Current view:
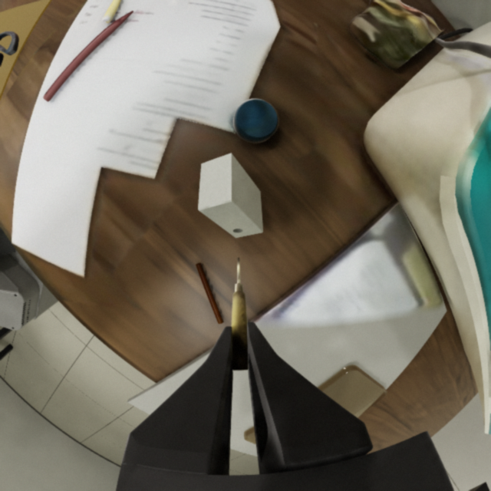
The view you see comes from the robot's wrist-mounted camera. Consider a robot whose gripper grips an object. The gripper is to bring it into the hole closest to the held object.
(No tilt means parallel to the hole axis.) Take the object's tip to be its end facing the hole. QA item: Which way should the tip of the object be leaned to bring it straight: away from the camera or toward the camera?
The tip should be leaned 11° toward the camera.
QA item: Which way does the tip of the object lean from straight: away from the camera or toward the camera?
The tip leans 11° away from the camera.
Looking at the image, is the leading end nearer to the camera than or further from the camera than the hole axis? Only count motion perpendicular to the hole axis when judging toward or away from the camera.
Further
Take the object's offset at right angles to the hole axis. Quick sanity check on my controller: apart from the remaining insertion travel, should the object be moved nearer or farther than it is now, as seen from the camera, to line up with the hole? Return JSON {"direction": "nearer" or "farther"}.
{"direction": "nearer"}
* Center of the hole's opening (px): (237, 230)
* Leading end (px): (238, 257)
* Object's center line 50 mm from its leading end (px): (240, 347)
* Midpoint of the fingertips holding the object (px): (239, 333)
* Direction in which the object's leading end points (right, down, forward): [-0.03, -0.85, 0.52]
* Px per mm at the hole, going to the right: 1.8
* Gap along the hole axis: 0.0132 m
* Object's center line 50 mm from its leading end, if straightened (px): (241, 347)
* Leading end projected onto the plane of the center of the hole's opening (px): (238, 235)
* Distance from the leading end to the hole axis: 0.0069 m
